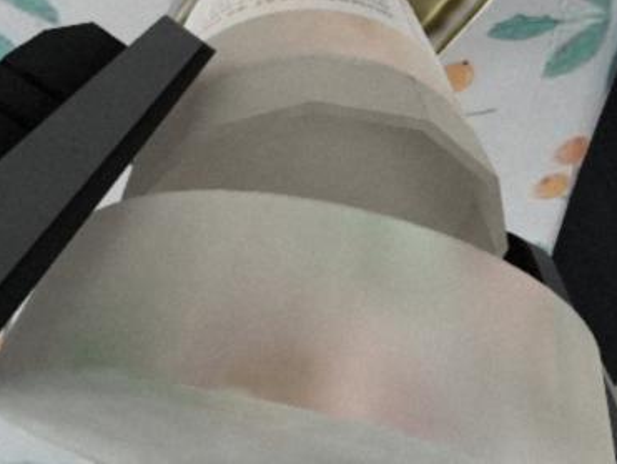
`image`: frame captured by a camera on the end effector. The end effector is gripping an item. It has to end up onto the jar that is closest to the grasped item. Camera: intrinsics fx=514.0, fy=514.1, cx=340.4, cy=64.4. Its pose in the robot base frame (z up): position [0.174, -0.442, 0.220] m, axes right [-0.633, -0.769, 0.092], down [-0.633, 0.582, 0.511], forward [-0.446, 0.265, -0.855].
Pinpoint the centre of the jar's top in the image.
(316, 263)
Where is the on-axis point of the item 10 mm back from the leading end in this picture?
(293, 450)
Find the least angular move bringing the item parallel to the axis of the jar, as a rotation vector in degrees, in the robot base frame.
[20, 0, 0]
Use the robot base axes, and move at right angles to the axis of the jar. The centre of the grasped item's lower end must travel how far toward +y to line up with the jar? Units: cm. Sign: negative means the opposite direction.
0.00
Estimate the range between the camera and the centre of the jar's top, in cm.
6.8 cm
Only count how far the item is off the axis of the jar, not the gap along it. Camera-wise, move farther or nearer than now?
Farther
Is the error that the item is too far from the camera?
No
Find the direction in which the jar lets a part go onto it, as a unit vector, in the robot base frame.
[0.00, 0.00, -1.00]
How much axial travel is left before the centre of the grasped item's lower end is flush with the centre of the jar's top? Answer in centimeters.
0.98 cm
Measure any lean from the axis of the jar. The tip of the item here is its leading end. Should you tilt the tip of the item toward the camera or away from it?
away
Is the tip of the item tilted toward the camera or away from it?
toward
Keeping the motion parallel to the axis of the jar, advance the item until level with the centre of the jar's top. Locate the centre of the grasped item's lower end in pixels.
(312, 260)
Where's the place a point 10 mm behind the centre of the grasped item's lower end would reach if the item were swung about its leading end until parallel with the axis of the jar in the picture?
(321, 443)
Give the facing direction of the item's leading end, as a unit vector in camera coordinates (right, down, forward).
[0.17, -0.68, 0.72]
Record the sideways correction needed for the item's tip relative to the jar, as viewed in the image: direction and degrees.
Left, 15°
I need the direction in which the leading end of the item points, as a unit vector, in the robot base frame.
[0.00, -0.34, -0.94]
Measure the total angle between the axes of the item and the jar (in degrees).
20
